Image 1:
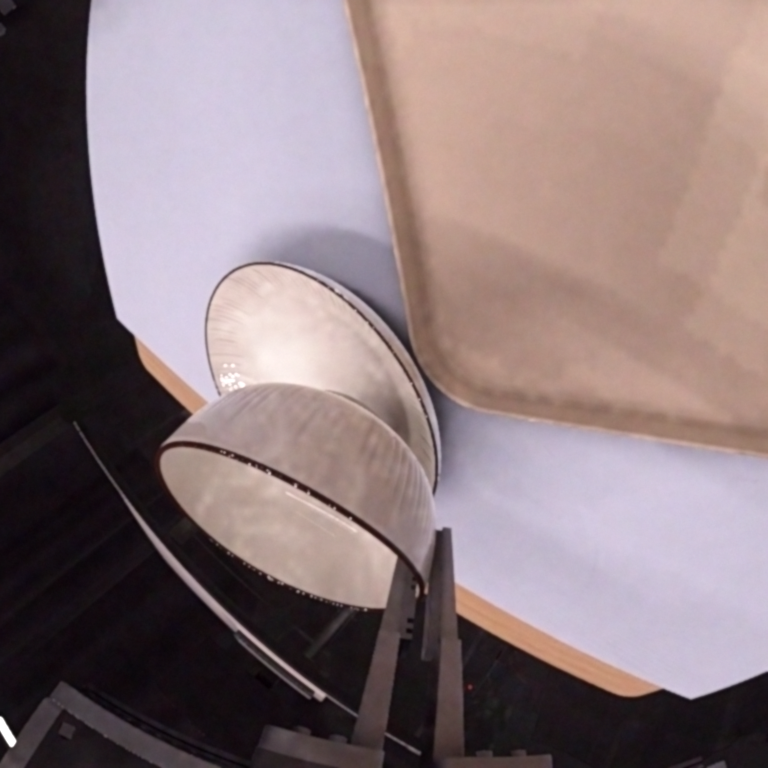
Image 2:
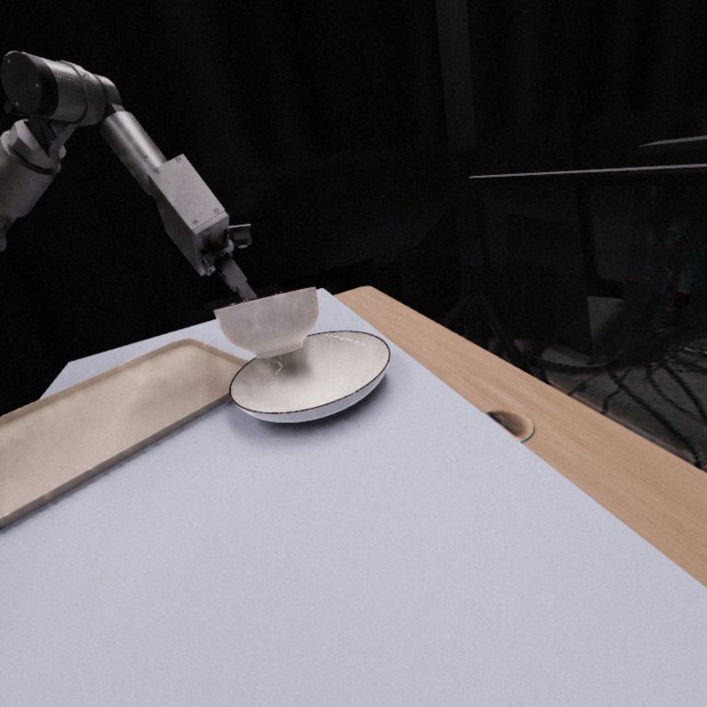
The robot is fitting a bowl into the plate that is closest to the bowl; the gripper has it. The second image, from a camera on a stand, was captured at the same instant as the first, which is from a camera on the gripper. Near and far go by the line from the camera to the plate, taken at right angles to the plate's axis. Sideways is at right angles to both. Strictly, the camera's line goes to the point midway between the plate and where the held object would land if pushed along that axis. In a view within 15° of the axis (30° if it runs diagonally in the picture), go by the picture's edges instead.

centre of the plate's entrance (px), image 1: (297, 416)
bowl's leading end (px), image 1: (341, 432)
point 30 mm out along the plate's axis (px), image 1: (259, 445)
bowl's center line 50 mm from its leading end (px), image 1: (293, 518)
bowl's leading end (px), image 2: (280, 352)
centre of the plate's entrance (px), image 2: (309, 365)
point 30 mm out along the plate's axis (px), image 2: (302, 340)
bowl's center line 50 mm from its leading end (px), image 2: (268, 310)
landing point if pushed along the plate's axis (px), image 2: (282, 359)
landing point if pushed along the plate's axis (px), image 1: (353, 421)
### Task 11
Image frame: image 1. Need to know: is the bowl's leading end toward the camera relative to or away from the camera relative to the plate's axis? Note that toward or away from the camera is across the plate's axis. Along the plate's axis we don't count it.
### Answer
toward
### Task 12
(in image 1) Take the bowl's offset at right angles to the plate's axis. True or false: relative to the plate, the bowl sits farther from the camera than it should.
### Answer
False
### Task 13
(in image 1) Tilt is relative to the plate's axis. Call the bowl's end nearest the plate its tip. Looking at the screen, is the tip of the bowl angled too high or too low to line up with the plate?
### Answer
Too high
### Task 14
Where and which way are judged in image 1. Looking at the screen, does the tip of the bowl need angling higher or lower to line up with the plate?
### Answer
Lower
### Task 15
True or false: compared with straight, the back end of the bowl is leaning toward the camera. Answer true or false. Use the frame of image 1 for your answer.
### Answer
true
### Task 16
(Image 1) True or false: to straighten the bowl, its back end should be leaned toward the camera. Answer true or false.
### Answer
false
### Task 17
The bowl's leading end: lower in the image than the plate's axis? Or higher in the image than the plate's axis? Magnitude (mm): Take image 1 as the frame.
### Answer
lower, 20.9 mm
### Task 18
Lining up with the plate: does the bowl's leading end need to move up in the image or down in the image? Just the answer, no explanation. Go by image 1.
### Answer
up
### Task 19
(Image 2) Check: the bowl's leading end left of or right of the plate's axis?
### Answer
left
